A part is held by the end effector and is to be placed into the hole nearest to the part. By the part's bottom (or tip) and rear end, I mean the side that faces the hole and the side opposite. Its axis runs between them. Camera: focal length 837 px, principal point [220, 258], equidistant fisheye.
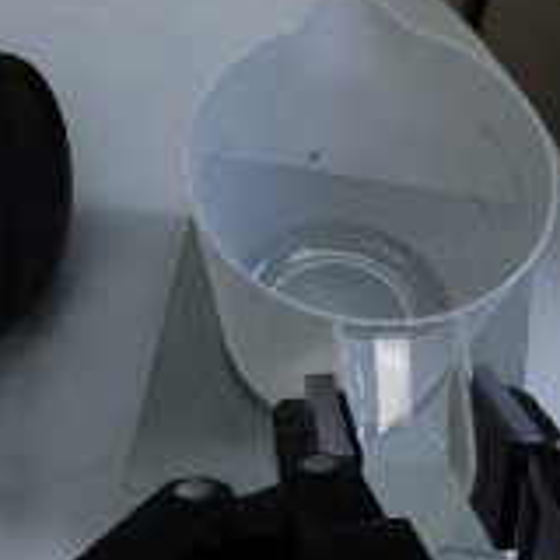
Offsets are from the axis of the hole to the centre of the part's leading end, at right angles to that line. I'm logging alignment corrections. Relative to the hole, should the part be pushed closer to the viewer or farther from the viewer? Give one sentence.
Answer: It should be pushed farther from the viewer.

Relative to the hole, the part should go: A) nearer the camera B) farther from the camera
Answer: B

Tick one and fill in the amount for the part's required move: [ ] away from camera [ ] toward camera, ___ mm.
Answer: Away from camera, 3.7 mm

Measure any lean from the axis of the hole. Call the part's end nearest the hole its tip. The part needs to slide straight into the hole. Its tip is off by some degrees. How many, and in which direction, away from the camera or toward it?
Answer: 5 degrees, toward the camera.

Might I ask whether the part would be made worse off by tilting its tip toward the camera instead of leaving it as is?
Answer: Yes

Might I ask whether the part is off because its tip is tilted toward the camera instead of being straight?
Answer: Yes
